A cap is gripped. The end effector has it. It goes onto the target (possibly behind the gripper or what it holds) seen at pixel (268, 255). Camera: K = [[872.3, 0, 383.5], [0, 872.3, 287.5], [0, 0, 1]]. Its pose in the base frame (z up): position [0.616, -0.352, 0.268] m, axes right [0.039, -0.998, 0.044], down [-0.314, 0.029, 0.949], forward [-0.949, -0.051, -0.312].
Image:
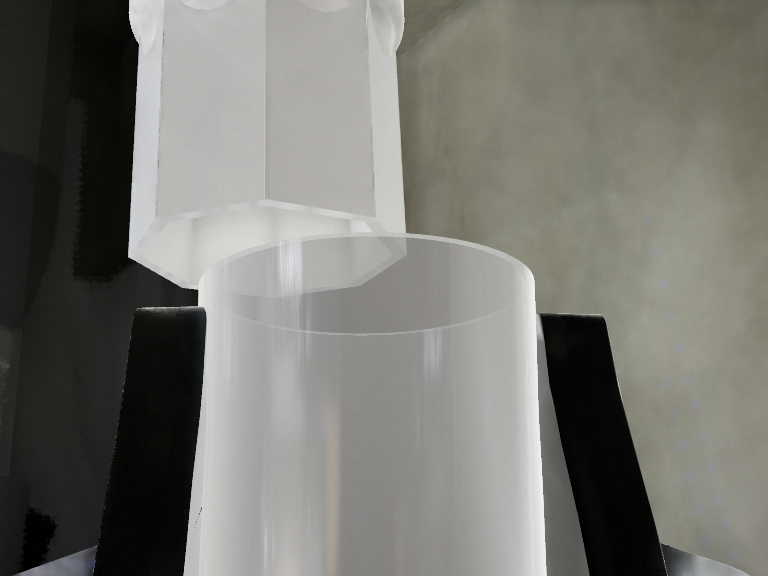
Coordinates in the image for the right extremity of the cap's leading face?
[530, 293]

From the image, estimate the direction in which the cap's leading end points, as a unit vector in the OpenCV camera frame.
[-0.02, -0.95, 0.31]

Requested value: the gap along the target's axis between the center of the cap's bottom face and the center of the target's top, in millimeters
5 mm

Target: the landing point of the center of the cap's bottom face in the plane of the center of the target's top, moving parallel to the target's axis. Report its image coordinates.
[365, 252]

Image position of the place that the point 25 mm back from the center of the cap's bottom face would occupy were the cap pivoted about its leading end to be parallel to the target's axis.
[376, 532]

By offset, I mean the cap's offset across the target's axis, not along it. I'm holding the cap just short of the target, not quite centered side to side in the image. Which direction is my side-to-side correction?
Leftward.

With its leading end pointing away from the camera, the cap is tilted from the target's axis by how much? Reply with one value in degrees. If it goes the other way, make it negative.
0

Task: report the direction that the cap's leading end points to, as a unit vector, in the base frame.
[0.01, -0.02, -1.00]

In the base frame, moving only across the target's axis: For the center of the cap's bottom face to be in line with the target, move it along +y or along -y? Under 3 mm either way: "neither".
+y

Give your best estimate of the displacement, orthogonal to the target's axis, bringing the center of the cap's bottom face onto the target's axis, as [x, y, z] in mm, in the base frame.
[-0.1, 10.6, 0.0]

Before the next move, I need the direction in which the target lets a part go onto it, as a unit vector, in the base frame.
[0.00, 0.00, -1.00]

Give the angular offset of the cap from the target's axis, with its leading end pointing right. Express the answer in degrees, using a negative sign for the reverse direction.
1
